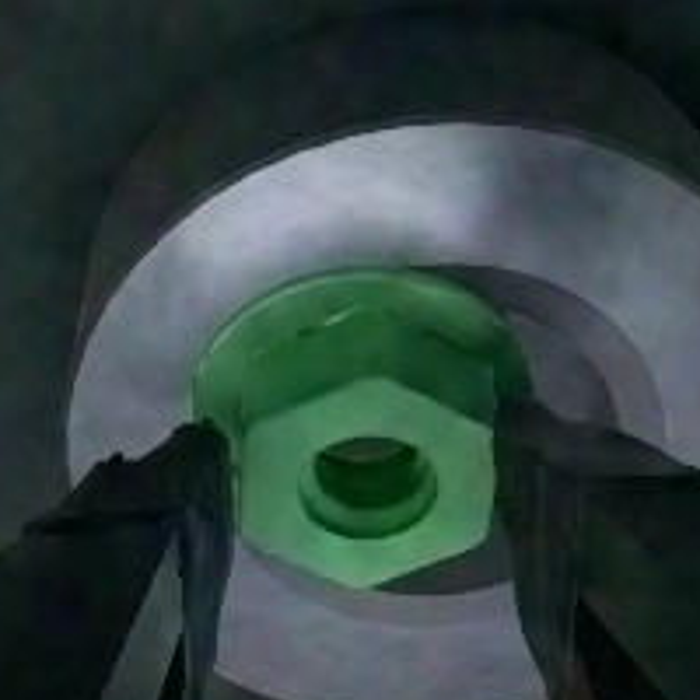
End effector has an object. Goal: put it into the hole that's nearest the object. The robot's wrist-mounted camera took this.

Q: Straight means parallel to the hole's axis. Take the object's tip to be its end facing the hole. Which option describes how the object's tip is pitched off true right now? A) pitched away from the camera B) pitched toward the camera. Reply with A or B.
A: B

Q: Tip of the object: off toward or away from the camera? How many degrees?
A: Toward, 4°

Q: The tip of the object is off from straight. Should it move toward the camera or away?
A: away

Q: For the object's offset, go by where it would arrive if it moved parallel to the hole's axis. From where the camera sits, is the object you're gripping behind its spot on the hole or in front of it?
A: In front

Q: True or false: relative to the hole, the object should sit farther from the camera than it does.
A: True

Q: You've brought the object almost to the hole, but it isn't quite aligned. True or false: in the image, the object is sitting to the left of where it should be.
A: True

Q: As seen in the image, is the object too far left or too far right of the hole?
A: Too far left
